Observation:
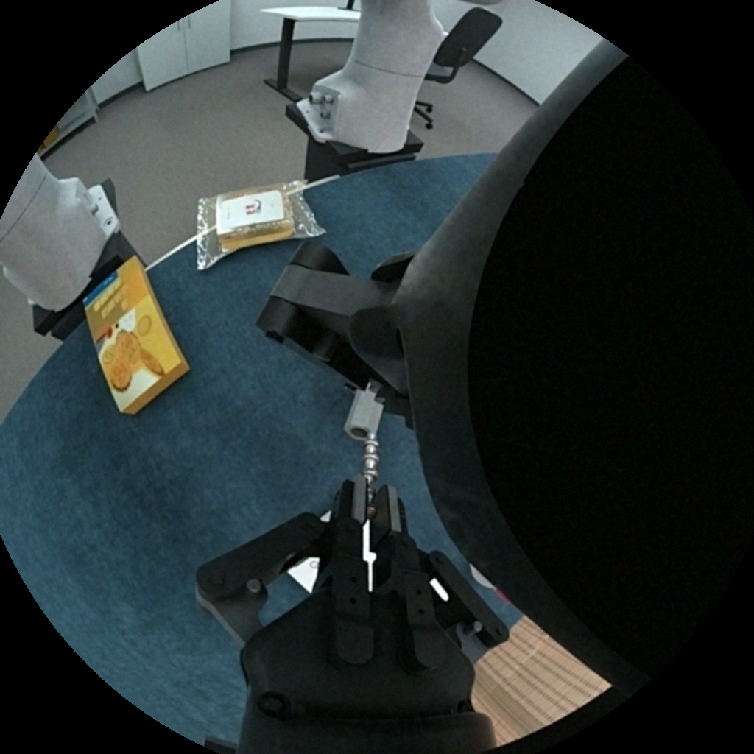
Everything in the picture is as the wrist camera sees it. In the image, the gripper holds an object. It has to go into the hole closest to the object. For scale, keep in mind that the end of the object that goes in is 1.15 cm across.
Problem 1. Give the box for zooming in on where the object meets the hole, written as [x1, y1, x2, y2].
[350, 400, 450, 500]
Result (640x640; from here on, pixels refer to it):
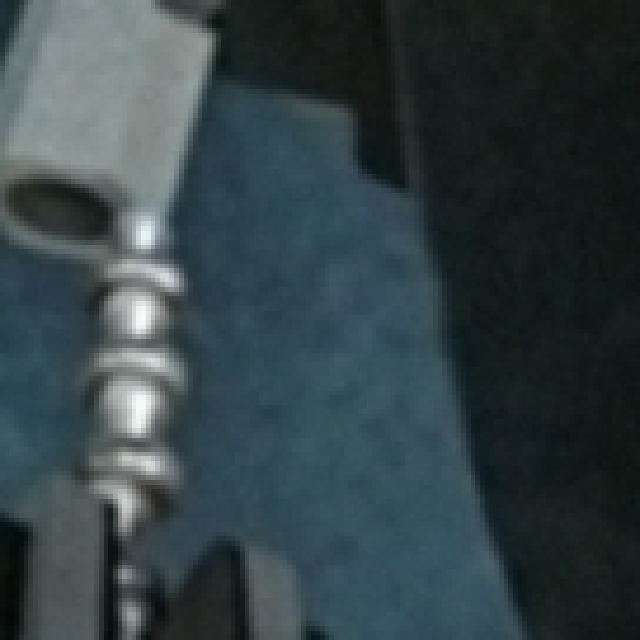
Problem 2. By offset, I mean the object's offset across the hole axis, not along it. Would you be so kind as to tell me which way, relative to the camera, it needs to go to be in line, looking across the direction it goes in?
Away from the camera
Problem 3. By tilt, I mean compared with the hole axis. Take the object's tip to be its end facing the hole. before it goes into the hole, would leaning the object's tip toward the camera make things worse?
no
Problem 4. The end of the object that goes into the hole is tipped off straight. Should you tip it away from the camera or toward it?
toward
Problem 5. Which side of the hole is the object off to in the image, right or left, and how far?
Right, 9.9 mm
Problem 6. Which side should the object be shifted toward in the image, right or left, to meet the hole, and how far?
Left, 9.9 mm
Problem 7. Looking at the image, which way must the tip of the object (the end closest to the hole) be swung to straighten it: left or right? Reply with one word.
right
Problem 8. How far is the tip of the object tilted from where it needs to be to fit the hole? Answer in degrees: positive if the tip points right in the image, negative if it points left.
-6°
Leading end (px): (140, 226)
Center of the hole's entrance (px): (60, 210)
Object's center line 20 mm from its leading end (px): (133, 327)
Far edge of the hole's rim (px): (53, 239)
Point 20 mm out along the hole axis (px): (17, 349)
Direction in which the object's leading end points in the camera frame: [0.02, -0.39, 0.92]
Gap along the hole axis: 2.4 mm
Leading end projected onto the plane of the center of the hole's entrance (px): (144, 209)
